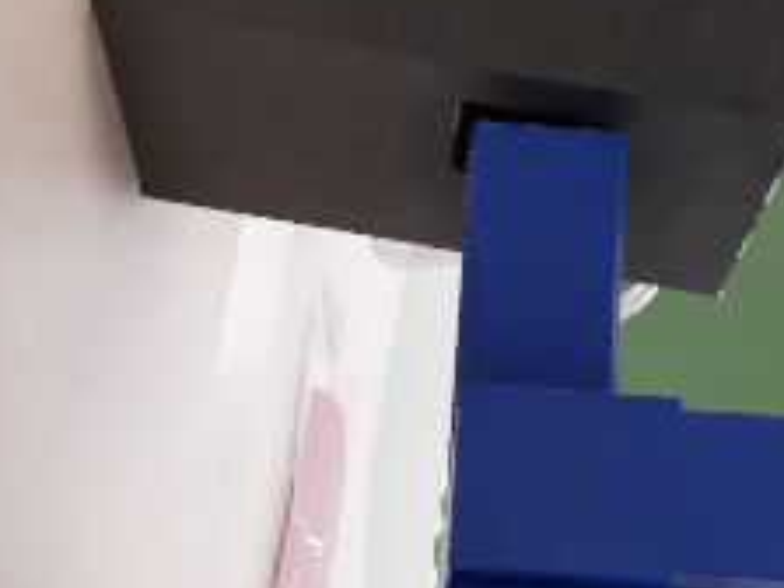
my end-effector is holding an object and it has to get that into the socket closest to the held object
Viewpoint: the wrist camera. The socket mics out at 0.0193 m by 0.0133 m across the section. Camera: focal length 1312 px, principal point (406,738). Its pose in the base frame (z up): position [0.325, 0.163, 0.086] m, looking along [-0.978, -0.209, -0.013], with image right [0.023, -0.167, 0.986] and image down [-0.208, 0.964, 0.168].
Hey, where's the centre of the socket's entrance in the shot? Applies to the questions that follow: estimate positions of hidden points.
(530,149)
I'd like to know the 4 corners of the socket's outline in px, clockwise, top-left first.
(457,99), (618,127), (598,196), (449,170)
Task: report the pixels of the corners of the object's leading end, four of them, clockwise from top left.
(472,114), (629,125), (612,191), (466,181)
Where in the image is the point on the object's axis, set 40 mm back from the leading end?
(528,465)
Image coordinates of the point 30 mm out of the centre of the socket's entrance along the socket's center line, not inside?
(493,371)
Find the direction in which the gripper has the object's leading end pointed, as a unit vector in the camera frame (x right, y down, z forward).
[0.07, -0.97, 0.23]
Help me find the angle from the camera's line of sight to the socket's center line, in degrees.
53.3 deg
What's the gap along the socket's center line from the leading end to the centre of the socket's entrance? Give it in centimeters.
0.3 cm
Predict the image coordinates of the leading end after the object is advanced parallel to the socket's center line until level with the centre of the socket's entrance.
(548,129)
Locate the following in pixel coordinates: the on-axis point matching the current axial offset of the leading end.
(526,174)
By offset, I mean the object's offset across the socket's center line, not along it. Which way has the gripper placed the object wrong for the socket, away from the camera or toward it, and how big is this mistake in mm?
Toward the camera, 4 mm.
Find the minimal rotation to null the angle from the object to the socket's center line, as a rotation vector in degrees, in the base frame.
[-6, 0, 1]
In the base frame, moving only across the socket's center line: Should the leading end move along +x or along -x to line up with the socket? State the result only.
-x
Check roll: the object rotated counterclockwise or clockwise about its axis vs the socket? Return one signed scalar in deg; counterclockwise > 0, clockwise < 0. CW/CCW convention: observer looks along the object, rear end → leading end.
1.7
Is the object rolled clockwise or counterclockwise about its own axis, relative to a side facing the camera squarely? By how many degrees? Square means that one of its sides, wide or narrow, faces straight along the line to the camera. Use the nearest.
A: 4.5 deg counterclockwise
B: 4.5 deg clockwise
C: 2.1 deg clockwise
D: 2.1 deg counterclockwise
B
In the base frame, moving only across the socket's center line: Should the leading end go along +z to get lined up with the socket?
no
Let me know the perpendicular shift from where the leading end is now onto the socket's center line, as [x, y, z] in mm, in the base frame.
[-4.2, 0.0, -1.7]
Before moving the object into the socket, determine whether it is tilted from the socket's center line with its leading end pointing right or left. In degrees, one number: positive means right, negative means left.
-5.6
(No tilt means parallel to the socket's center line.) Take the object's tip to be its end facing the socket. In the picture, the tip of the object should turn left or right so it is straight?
right
